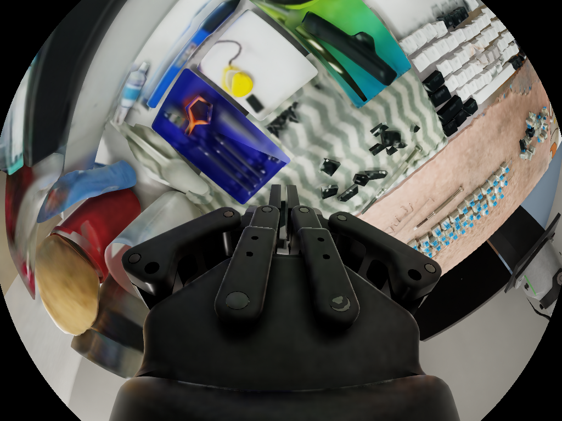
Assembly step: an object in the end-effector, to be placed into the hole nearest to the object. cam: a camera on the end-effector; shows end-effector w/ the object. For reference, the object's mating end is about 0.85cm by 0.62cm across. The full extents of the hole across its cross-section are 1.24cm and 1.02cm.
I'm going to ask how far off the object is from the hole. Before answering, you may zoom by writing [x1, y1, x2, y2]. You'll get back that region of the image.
[220, 180, 320, 280]
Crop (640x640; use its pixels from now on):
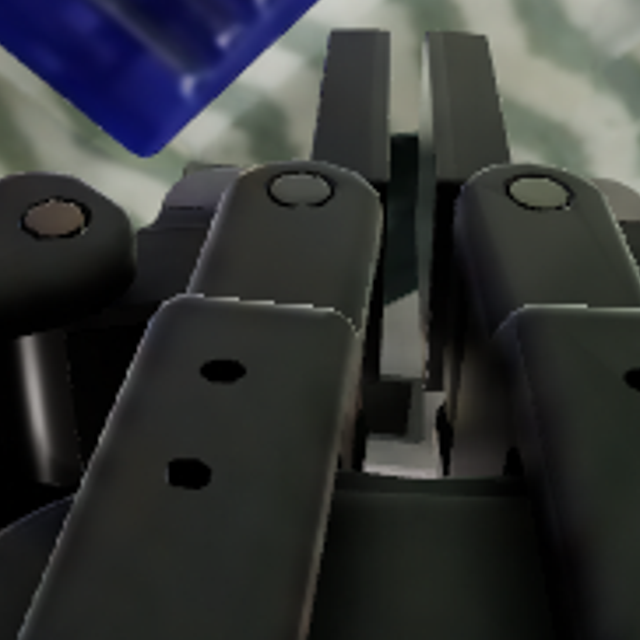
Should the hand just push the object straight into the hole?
Not yet. Turn the object 26° clockwise, as seen from its rear end. Then guide it straight in.
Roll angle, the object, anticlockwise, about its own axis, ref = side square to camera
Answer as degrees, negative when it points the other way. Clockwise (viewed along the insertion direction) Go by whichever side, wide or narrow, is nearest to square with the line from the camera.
27
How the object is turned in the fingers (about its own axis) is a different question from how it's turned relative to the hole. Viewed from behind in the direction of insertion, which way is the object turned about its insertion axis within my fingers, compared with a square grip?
Anticlockwise
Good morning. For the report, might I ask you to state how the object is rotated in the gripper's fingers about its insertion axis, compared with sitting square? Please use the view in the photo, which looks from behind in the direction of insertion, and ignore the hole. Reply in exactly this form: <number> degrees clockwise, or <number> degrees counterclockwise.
24 degrees counterclockwise
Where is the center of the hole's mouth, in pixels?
[366, 404]
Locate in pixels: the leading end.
[382, 292]
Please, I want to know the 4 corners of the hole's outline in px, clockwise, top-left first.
[321, 373], [414, 382], [413, 437], [315, 427]
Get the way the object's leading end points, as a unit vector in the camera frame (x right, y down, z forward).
[-0.09, 0.82, 0.56]
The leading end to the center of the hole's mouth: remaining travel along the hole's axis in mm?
19 mm
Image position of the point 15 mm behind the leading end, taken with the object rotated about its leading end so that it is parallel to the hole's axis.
[395, 190]
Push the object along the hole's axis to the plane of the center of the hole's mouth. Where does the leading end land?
[368, 405]
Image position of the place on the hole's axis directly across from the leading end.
[379, 291]
